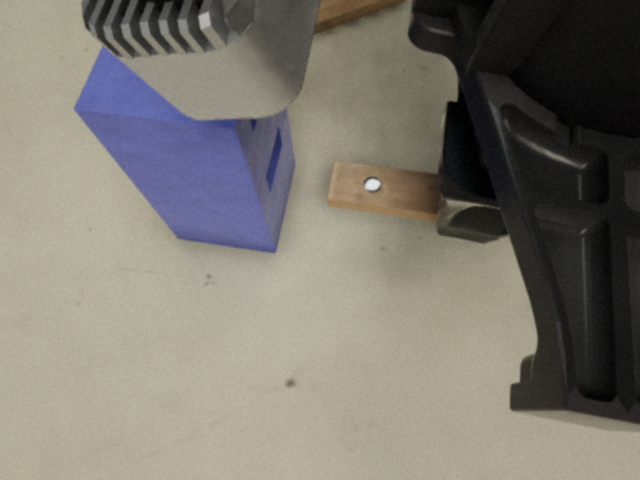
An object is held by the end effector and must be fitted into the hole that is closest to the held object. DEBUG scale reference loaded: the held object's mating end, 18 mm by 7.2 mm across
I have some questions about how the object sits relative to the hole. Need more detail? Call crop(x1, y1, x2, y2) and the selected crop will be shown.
crop(260, 70, 490, 300)
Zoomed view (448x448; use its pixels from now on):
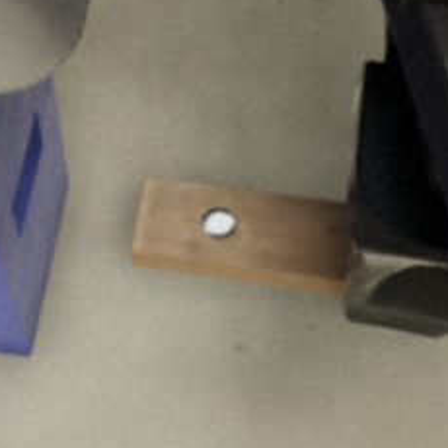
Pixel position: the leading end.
[137, 220]
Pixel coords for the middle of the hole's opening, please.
[28, 175]
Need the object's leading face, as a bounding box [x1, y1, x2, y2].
[129, 174, 144, 266]
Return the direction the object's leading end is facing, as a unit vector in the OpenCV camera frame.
[-0.98, -0.15, 0.10]
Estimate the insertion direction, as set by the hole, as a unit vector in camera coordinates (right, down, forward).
[-0.98, -0.14, 0.10]
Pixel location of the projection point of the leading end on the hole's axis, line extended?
[138, 189]
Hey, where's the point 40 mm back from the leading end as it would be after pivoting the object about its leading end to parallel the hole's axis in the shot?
[330, 246]
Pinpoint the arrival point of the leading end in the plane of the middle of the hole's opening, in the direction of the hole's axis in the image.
[30, 206]
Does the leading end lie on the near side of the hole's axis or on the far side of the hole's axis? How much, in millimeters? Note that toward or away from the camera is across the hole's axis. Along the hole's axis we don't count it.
far side, 5.9 mm
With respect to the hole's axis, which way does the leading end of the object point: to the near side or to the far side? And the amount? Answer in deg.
0 degrees
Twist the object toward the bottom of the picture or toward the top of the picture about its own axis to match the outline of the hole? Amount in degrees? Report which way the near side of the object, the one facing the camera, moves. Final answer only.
up, 1 degree
